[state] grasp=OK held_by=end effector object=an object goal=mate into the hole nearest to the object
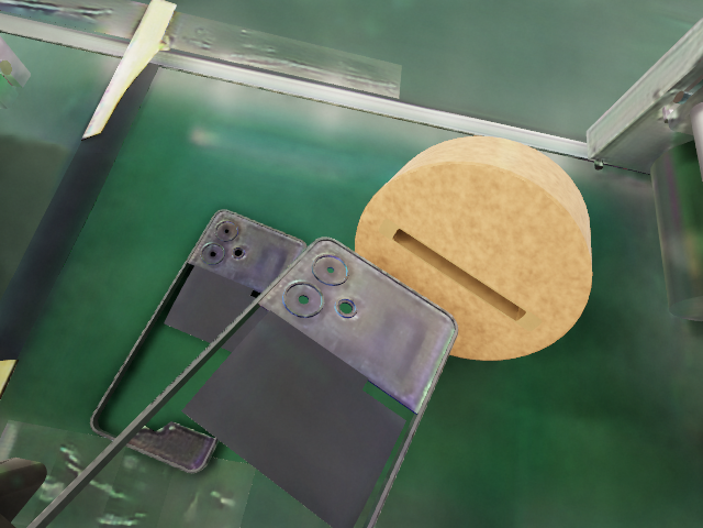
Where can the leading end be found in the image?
[389, 278]
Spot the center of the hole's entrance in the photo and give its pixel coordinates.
[457, 274]
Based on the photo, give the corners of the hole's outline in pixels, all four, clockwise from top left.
[398, 227], [527, 312], [516, 321], [391, 239]
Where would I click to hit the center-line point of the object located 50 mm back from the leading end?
[332, 360]
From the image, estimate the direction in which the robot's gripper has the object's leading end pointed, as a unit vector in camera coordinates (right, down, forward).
[0.49, -0.60, 0.63]
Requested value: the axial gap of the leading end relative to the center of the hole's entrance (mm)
32.9 mm
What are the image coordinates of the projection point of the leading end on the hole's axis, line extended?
[440, 312]
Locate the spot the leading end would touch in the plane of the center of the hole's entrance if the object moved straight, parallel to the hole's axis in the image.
[412, 244]
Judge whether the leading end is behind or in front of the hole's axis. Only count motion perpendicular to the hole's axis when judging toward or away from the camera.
in front
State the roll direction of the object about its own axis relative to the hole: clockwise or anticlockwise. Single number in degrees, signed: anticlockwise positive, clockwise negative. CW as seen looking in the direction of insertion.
2
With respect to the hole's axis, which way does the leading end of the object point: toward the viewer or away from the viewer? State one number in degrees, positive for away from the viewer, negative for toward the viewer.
-9
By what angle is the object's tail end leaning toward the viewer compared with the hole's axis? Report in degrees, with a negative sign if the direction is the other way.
-9
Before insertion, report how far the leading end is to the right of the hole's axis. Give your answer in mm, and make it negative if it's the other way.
-27.8
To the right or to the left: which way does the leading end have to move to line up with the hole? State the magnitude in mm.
right, 27.8 mm
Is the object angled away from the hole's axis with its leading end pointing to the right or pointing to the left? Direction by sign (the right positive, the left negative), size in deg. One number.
1
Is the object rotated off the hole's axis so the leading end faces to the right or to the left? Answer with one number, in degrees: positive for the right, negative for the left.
1
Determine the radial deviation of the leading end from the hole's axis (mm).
28.0 mm
